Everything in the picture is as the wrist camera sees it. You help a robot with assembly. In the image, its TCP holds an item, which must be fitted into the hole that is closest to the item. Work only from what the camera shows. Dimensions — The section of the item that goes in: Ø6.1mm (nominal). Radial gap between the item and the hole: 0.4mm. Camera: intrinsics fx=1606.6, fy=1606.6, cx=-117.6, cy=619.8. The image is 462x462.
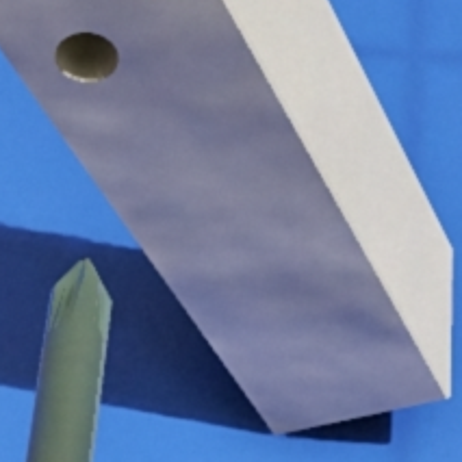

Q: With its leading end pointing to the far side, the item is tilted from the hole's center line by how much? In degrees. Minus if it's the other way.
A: 6
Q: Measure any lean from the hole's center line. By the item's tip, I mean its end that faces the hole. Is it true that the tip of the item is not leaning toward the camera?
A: Yes
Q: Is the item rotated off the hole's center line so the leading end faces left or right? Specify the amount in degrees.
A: Left, 1°
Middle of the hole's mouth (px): (86, 57)
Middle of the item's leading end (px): (85, 263)
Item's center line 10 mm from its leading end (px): (76, 334)
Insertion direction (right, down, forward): [0.17, -0.87, 0.46]
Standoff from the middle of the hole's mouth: 2.8 cm
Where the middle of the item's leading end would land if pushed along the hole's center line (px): (114, 65)
